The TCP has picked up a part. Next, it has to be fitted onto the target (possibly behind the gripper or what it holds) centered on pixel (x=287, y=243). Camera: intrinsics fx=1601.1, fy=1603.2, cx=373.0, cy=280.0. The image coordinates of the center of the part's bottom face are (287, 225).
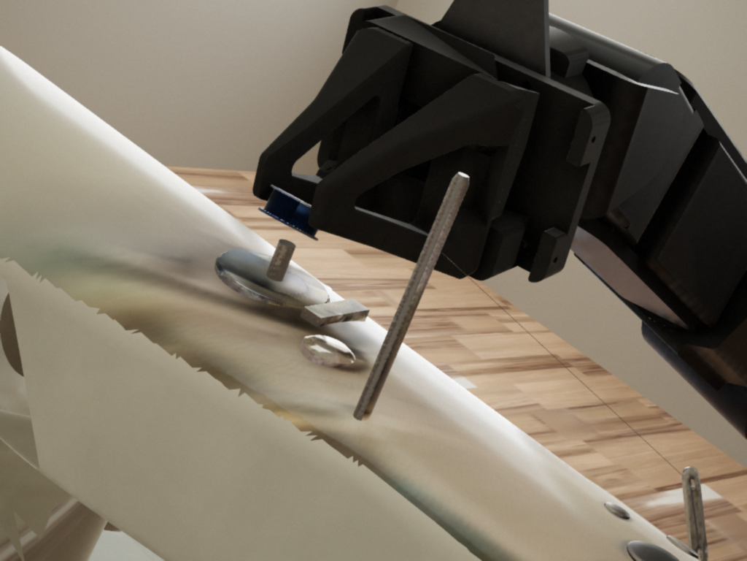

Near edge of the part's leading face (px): (288, 226)
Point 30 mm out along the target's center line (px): (321, 156)
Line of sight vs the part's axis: 89.1°
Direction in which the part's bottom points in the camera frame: [-0.47, 0.88, 0.02]
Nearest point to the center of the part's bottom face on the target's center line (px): (293, 229)
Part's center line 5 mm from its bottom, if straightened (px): (293, 210)
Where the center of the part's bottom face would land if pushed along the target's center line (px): (282, 239)
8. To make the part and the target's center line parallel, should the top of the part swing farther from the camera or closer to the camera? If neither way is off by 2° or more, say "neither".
Closer
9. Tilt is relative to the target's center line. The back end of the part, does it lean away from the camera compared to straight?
Yes
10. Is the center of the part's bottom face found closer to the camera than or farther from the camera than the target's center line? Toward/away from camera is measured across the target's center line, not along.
Farther
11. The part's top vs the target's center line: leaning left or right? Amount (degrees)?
Right, 6.8°
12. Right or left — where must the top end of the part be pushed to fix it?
It must be pushed to the left.
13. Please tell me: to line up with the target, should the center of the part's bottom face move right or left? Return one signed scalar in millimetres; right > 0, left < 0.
2.0
